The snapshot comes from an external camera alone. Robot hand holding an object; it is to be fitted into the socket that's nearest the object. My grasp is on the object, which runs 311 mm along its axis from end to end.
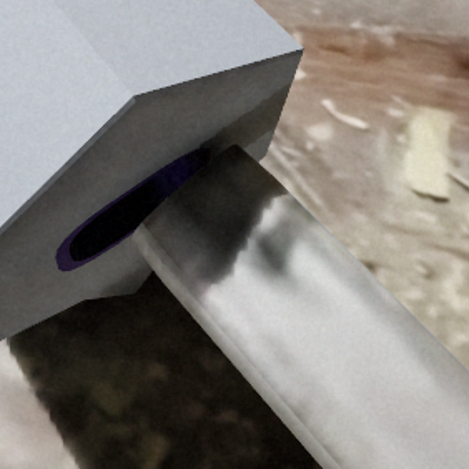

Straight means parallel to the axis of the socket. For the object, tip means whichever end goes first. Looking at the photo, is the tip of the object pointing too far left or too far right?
It's pointing too far left.

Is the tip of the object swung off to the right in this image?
No.

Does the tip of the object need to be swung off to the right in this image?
Yes.

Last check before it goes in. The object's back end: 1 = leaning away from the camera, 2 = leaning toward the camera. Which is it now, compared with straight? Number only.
1

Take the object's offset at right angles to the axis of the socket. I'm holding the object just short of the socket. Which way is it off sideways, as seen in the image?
Right.

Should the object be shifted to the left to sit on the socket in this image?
Yes

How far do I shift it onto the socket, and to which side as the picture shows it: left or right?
8.7 mm to the left
